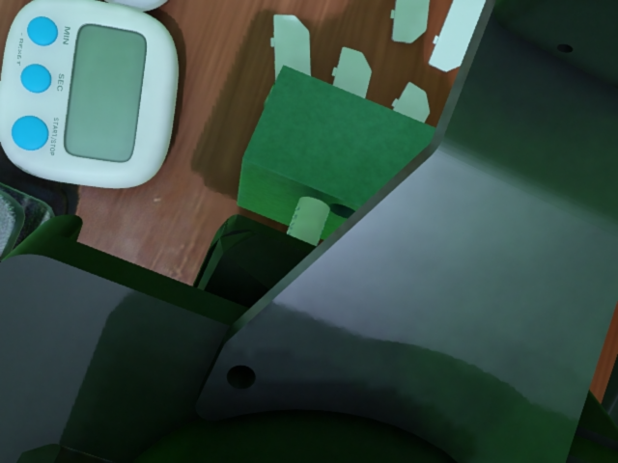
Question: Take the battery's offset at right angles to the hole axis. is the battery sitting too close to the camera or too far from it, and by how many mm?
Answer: too close to the camera, 5.3 mm
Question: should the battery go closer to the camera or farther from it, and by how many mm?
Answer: farther from the camera, 5.3 mm
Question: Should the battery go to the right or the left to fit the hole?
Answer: It should go to the right.
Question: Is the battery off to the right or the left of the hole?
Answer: It's off to the left.
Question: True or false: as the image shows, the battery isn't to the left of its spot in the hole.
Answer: False
